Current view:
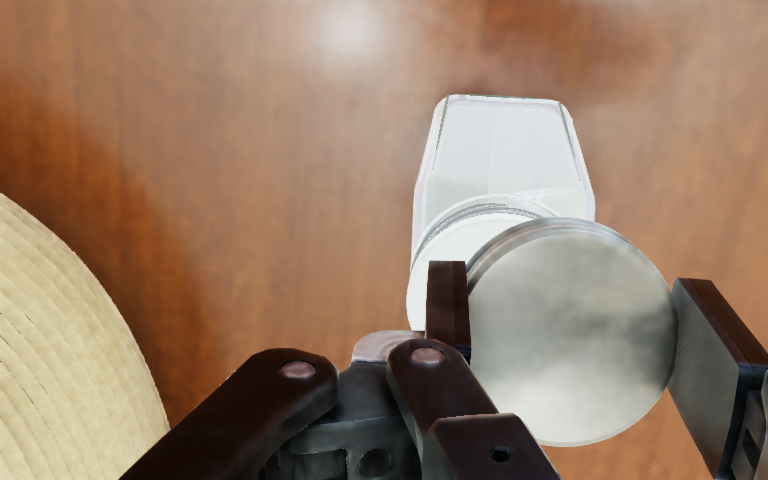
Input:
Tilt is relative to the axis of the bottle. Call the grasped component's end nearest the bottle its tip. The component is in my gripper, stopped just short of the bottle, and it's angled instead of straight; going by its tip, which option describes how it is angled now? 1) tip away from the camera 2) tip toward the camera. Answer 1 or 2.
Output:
1
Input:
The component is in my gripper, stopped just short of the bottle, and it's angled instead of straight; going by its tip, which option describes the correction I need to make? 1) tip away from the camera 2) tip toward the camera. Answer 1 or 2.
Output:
2
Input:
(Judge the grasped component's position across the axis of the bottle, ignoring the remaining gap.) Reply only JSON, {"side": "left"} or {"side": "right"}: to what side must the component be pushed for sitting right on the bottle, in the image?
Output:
{"side": "left"}
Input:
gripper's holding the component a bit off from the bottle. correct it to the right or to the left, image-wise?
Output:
to the left
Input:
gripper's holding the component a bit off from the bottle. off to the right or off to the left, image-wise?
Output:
to the right
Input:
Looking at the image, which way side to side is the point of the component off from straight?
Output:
Left
